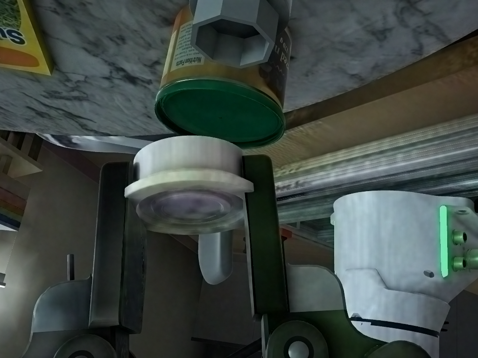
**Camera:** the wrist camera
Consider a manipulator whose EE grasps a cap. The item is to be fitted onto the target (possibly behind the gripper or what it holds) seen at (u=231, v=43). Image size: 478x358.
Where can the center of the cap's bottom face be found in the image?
[191, 163]
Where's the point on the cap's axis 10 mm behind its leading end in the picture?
[192, 199]
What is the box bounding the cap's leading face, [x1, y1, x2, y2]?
[133, 133, 248, 187]
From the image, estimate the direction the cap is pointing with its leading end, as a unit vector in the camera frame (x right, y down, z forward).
[-0.06, -0.90, 0.44]
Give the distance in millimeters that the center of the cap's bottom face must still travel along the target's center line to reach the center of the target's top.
35.1 mm
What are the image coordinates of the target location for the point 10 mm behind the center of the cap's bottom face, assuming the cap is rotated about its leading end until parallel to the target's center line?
[184, 201]
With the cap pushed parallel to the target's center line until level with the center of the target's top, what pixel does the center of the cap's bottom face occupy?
[214, 45]
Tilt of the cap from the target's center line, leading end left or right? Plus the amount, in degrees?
11° left
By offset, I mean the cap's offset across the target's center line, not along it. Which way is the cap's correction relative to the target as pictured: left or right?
Right
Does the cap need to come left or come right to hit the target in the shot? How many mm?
Right, 4.4 mm
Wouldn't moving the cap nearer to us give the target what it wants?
Yes
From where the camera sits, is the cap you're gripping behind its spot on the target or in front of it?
Behind
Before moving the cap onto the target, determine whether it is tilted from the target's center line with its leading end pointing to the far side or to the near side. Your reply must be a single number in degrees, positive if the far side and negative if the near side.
8
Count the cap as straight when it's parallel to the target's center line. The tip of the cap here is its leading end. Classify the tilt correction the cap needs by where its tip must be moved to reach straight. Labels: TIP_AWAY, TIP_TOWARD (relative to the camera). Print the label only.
TIP_TOWARD
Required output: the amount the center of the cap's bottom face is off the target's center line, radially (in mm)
5.0
